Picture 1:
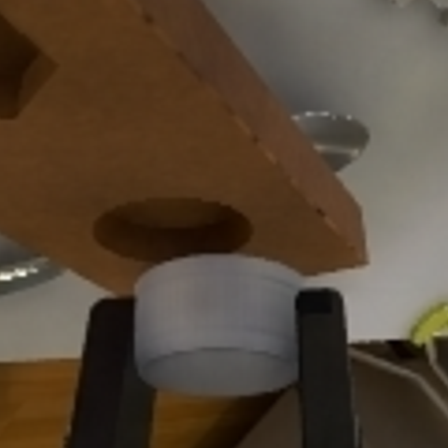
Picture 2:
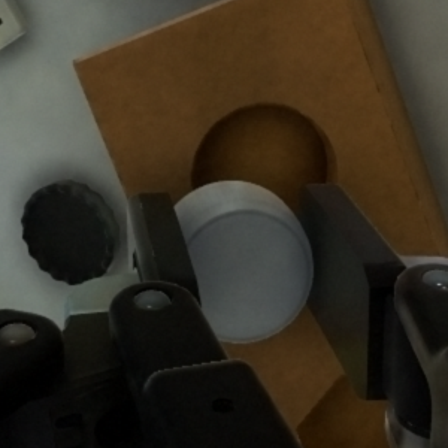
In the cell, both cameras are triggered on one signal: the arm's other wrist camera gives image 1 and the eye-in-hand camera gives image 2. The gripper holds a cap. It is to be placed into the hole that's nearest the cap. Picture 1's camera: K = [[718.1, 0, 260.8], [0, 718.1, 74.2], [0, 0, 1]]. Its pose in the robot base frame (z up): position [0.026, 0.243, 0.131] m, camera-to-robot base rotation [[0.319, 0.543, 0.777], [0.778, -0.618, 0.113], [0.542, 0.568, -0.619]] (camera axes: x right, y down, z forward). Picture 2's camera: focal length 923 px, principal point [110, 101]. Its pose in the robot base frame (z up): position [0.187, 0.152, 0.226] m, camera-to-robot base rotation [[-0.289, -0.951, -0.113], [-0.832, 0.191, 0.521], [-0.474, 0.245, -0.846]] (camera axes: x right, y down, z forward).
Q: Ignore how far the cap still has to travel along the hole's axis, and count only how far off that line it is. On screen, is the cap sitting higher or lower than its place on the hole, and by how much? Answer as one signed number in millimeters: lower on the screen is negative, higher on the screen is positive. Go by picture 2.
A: -11.6 mm
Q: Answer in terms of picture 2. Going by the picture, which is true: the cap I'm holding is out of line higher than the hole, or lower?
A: lower
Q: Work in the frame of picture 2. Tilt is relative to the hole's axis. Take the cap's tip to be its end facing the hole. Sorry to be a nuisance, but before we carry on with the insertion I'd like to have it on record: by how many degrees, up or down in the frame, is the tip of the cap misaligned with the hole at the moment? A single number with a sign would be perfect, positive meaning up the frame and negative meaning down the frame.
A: +3°
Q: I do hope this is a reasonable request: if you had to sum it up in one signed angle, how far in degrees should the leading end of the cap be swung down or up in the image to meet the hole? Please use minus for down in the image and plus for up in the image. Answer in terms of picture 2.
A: -3°
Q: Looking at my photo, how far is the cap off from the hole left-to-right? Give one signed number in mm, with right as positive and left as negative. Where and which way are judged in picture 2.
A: -9.9 mm
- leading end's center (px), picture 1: [222, 291]
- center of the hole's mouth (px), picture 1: [173, 233]
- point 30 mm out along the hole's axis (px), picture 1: [168, 404]
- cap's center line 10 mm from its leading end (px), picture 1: [220, 354]
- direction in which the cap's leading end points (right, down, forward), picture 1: [-0.01, -0.78, 0.63]
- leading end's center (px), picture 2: [228, 252]
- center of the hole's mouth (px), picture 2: [264, 176]
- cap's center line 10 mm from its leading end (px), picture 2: [240, 270]
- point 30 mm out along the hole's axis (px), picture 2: [300, 208]
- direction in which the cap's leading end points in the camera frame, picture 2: [-0.07, -0.16, 0.98]
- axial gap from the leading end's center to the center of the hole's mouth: 15.6 mm
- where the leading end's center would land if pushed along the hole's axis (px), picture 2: [216, 232]
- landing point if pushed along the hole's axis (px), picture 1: [220, 203]
